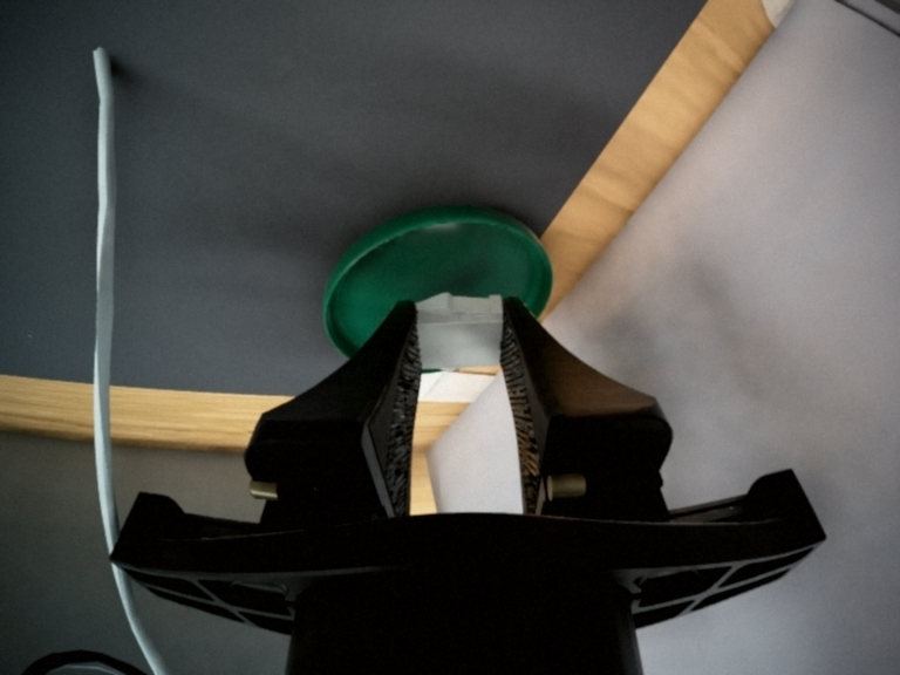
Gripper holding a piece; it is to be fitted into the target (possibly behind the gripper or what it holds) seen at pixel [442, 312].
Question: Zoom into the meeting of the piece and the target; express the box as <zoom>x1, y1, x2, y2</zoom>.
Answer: <zoom>190, 0, 660, 470</zoom>
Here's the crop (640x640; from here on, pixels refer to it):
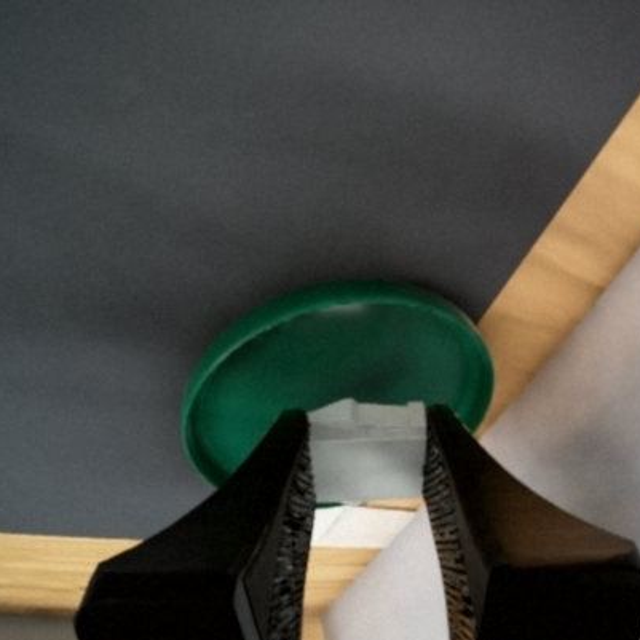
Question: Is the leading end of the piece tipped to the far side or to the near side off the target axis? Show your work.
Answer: If it were straight, the piece would be seen about 55° from end-on
It's seen about 48° from end-on
Its tail end leans 55 - 48 = 7° to the near side, so its leading end points to the far side
So: far side
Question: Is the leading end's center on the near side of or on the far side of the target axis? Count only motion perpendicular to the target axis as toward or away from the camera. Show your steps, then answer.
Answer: Leading end at [365, 442], target at [344, 425]
Gap along the axis ≈ 16.8 mm
Pushed straight in, it lands at [349, 390]
Its miss has a component of 32.2 px to the near side
Scale that way ≈ 2.38 px/mm
Offset = 32.2 / 2.38 = 13.5 mm
So: near side
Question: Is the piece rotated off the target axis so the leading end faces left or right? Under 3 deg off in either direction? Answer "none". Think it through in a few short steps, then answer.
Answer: Leading end at [365, 442]
10 mm back along its center line: [366, 475]
If it were straight, that would be at [376, 477]
The difference has a component of 8.6 px left
At about 4.44 px/mm, that's 8.6 / 4.44 = 1.9 mm
Its tail end leans asin(1.9 / 10) = 11° that way, so its leading end points right
So: right
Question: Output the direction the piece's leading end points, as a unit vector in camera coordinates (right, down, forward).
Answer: [-0.01, -0.76, 0.64]
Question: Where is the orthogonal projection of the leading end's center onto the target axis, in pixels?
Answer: [358, 475]
